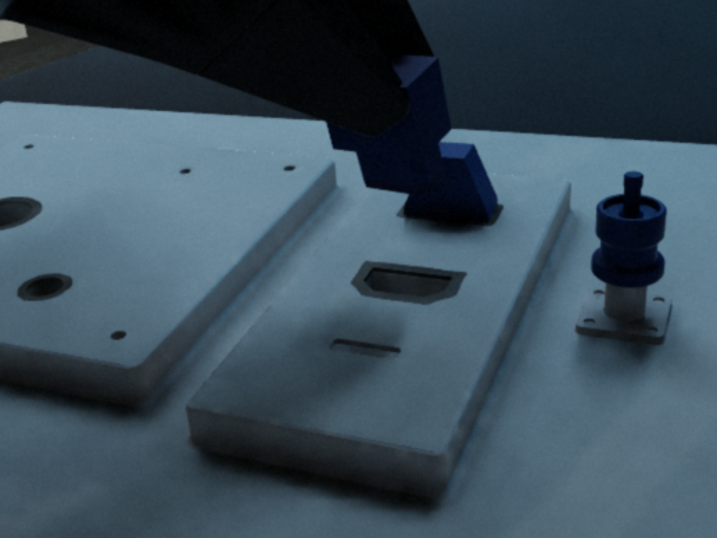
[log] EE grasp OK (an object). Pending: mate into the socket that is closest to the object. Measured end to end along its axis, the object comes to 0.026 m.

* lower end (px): (401, 181)
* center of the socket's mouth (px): (405, 282)
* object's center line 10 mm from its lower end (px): (392, 139)
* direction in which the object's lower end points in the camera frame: [0.25, 0.79, 0.56]
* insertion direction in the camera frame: [0.10, 0.88, 0.47]
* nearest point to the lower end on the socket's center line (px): (401, 181)
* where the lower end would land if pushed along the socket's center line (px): (405, 282)
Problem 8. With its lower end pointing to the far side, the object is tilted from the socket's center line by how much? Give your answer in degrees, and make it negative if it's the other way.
+7.3
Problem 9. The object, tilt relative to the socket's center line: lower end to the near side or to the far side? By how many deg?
7.3° to the far side
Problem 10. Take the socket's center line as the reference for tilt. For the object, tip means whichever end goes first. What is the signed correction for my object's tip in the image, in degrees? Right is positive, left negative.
-8.2°
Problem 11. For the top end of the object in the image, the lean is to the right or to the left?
left
